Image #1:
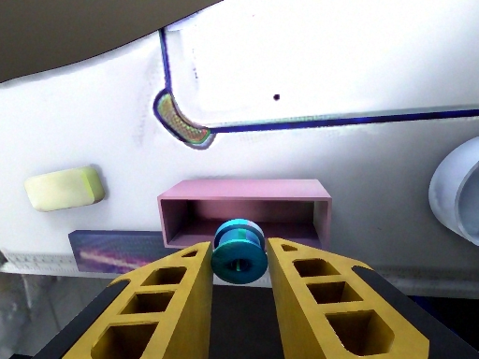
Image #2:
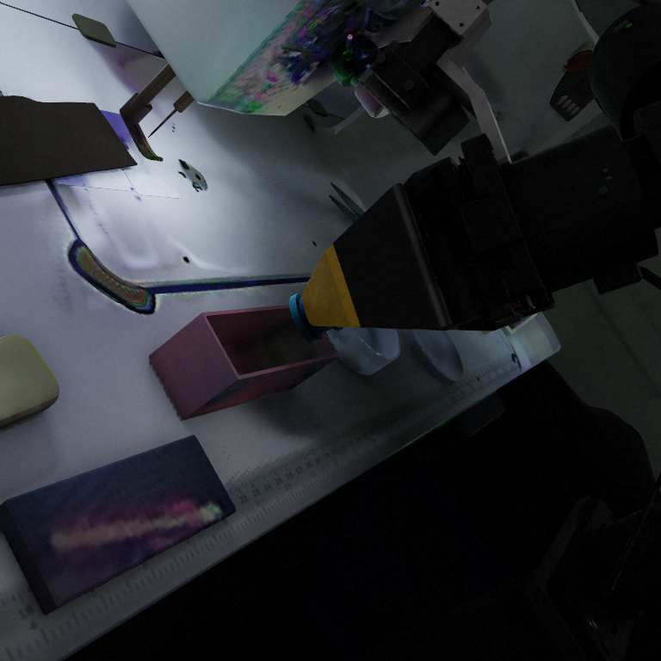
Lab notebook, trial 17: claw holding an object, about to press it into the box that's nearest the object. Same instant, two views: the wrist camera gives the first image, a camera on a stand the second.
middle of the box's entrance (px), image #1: [240, 225]
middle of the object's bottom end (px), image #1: [239, 239]
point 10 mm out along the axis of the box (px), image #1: [237, 234]
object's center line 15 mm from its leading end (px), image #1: [239, 263]
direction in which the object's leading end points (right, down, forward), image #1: [0.01, -0.40, 0.91]
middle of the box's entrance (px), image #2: [277, 336]
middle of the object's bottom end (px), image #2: [303, 319]
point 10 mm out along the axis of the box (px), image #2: [293, 325]
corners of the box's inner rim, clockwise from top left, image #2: [205, 315], [308, 305], [337, 353], [238, 375]
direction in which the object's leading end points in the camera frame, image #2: [-0.86, 0.40, 0.33]
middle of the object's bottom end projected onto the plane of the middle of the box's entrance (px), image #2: [280, 336]
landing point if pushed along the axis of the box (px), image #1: [243, 225]

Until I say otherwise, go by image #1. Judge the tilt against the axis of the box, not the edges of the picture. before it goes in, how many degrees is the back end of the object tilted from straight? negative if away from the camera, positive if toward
-6.3°

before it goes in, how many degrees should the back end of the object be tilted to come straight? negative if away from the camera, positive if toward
+6.3°

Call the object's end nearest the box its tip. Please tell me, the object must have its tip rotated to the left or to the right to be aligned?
To the right.

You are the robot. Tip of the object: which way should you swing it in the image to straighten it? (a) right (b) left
a
